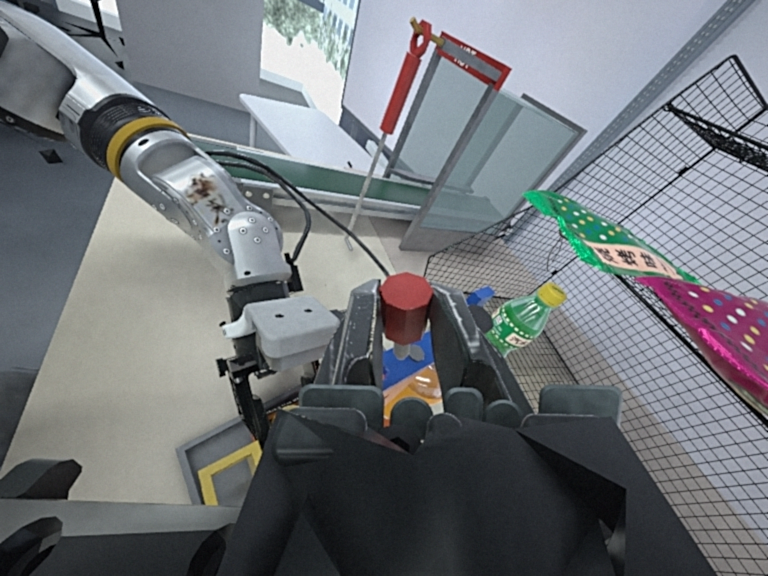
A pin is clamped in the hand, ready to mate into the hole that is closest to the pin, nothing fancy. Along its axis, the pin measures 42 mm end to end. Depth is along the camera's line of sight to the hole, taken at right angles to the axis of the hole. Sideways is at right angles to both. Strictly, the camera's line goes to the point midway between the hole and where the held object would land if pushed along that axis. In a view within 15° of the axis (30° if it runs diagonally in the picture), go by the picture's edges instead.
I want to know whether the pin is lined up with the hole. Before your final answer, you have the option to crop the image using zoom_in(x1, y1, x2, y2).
zoom_in(340, 290, 470, 420)
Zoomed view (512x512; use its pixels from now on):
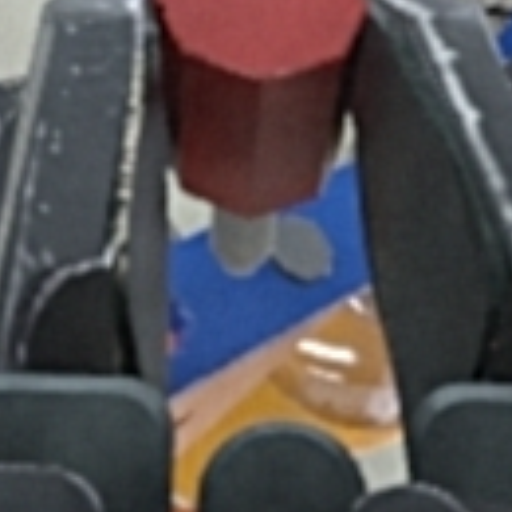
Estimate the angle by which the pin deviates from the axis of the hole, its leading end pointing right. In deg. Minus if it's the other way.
19
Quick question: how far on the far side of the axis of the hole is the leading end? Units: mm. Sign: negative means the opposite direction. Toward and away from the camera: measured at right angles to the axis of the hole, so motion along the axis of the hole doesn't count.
-2.8
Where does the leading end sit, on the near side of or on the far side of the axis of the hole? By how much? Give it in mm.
near side, 2.8 mm
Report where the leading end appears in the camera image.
(239, 260)
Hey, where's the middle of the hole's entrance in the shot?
(158, 322)
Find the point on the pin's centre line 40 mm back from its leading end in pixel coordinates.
(260, 12)
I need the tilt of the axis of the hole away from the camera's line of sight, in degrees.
33°
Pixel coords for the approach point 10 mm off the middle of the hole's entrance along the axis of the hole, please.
(188, 287)
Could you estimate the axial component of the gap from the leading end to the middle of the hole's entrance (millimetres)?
24.4 mm
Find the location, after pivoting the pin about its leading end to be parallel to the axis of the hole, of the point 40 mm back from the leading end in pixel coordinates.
(430, 46)
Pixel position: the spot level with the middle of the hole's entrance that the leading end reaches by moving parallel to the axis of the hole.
(159, 348)
